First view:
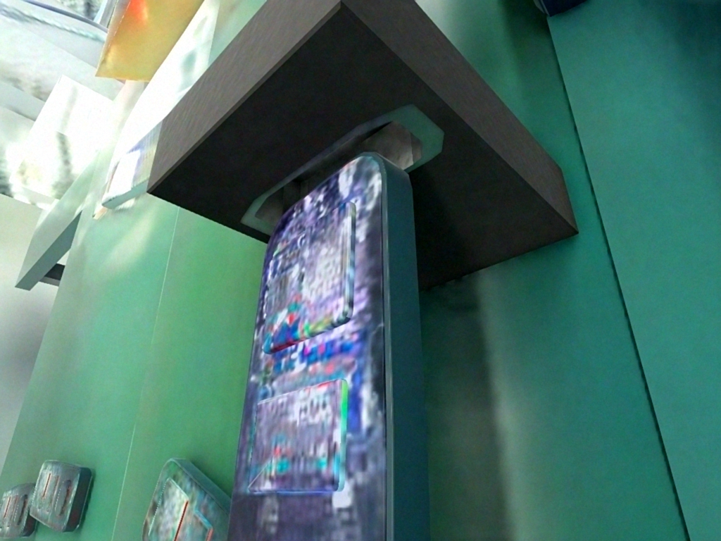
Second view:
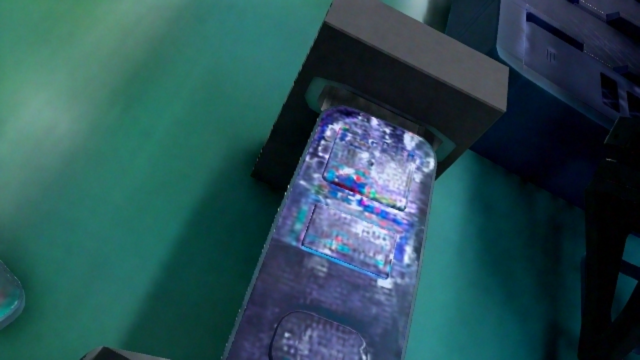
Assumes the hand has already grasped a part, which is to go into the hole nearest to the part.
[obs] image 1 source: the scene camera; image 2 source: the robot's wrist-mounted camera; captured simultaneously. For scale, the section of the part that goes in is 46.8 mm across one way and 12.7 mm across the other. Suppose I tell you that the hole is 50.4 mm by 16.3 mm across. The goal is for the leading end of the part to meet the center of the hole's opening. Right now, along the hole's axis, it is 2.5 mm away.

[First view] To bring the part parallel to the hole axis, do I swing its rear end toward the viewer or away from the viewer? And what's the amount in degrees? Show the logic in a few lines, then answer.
If it were straight, the part would be seen about 53° from end-on
It's seen about 53° from end-on
Its rear end leans 53 - 53 = 0°
Answer: 0°
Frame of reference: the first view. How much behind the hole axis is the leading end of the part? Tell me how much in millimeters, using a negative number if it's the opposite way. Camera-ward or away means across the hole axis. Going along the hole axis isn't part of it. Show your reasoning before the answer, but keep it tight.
The first view: leading end at (332,191), hole at (331,185)
The second view: leading end at (380,127), hole at (379,122)
Let g be the gap along the axis, d the offset away from the first view's camera, and s the offset to the right in the first view
s ≈ 0.2 mm
In the first view it looks 1.5 mm out along the axis: 0.8 g + 0.61 d = 1.5
In the second view it looks 0.9 mm across the axis (right is positive): -0.89 d + 0.46 s = 0.9
Solving: g = 2.6 mm, d = -0.9 mm
Answer: -0.9
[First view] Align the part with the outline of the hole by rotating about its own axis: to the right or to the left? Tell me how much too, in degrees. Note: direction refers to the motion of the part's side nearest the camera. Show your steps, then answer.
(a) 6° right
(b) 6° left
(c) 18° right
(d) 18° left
Across its leading end, its midline runs from (316,183) to (346,198)
Matched to the hole, that would run from (318,182) to (345,199)
So it's rolled about 6° to the left
Answer: a
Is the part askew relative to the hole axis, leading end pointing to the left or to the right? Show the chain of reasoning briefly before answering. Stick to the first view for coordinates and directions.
Leading end at (332,191)
50 mm back along its center line: (320,401)
If it were straight, that would be at (330,401)
The difference has a component of 10.0 px to the left
At about 5.19 px/mm, that's 10.0 / 5.19 = 1.9 mm
Its rear end leans asin(1.9 / 50) = 2° that way, so its leading end points to the right
Answer: Right
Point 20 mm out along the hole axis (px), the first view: (330,256)
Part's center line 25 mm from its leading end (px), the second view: (366,174)
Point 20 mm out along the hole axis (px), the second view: (368,160)
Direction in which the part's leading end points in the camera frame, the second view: [0.26, -0.73, 0.63]
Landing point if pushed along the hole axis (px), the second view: (381,122)
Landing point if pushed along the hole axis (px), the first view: (332,182)
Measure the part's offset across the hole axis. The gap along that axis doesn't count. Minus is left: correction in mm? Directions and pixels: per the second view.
-0.9 mm
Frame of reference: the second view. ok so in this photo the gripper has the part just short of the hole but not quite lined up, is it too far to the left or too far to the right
too far to the right
